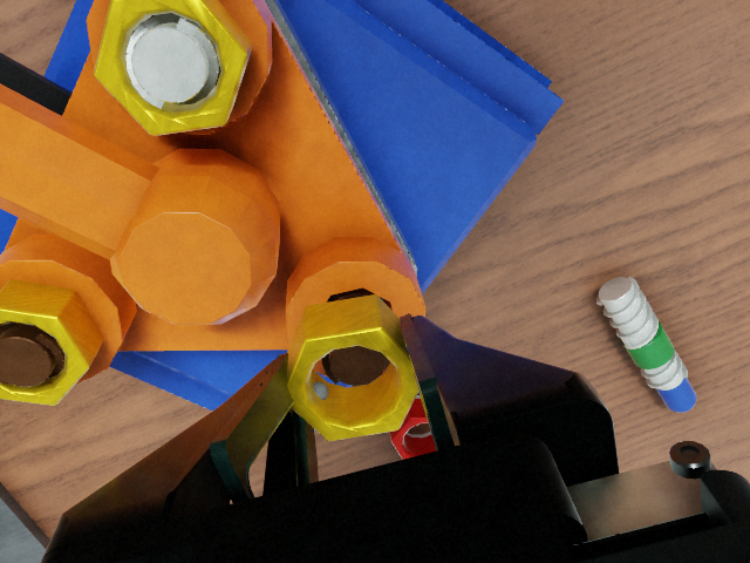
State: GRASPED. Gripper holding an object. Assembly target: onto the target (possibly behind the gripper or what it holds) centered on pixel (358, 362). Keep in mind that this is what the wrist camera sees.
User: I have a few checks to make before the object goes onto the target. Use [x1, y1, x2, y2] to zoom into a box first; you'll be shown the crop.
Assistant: [240, 200, 470, 430]
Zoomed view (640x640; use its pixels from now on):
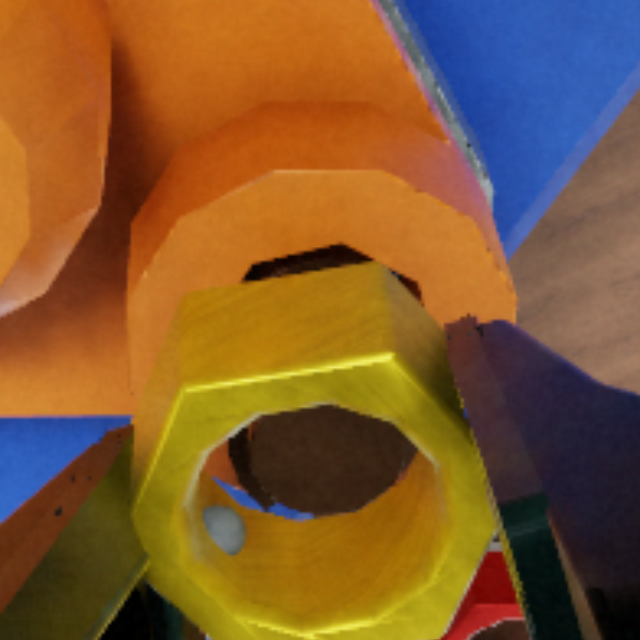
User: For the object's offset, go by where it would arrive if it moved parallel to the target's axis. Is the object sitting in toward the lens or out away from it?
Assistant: in
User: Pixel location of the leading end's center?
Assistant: (309, 416)
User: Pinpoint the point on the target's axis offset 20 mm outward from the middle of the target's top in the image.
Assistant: (342, 578)
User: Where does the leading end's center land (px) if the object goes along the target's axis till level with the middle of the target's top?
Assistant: (302, 339)
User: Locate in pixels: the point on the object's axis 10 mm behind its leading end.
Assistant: (313, 480)
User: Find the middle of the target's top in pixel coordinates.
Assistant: (329, 452)
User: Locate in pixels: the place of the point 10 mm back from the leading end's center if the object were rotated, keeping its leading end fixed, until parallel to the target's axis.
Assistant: (315, 481)
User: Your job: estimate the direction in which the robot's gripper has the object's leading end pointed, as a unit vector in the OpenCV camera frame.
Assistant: [-0.07, -0.45, 0.89]
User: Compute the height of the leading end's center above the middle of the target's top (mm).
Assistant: 13.4
